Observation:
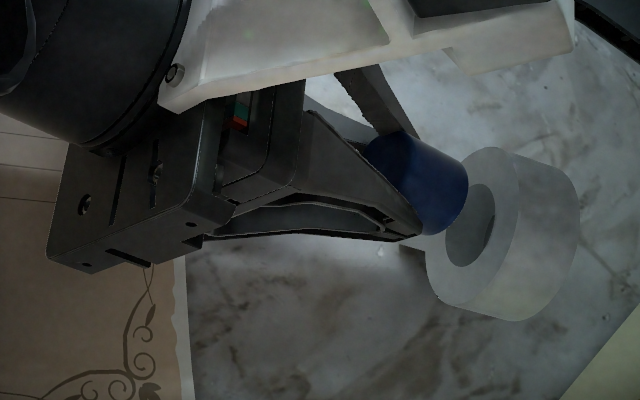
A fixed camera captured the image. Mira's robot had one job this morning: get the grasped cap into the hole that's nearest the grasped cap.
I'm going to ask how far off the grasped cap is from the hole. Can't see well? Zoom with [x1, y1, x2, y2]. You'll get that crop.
[310, 110, 530, 330]
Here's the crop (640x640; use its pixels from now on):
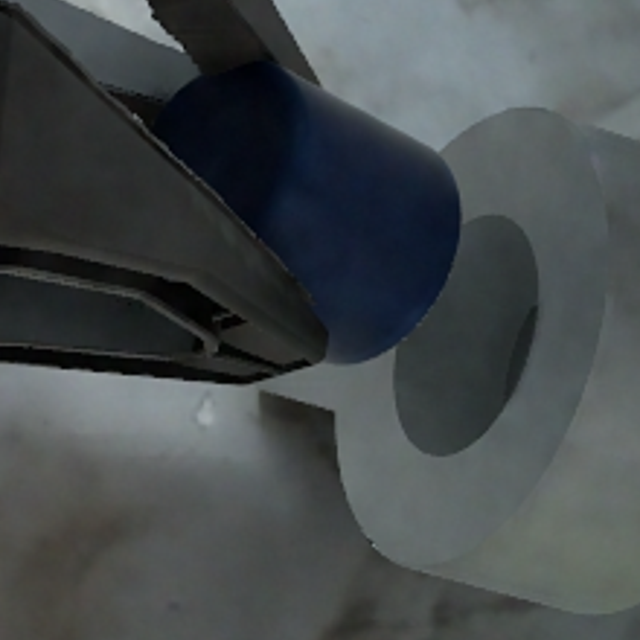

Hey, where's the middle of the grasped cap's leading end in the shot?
(370, 252)

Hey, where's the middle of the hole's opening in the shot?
(463, 334)

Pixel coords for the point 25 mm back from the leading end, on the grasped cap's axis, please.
(207, 169)

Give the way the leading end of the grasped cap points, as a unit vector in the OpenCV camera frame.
[0.74, 0.34, 0.58]

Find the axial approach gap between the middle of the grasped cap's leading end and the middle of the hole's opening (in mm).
14 mm

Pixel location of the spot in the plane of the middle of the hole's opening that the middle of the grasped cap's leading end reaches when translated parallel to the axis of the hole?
(480, 287)

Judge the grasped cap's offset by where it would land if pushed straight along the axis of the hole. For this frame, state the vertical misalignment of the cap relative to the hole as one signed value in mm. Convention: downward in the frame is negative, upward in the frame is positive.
+6 mm

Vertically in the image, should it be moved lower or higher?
Lower

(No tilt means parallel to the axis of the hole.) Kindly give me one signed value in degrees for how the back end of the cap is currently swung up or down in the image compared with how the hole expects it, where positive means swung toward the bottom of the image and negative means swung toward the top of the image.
-7°

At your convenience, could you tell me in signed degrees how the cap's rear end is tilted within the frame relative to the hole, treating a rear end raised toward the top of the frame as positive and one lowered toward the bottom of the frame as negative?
+7°

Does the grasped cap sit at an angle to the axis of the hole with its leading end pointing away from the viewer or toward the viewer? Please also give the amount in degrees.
away, 13°

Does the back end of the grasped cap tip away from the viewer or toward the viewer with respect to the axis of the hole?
toward
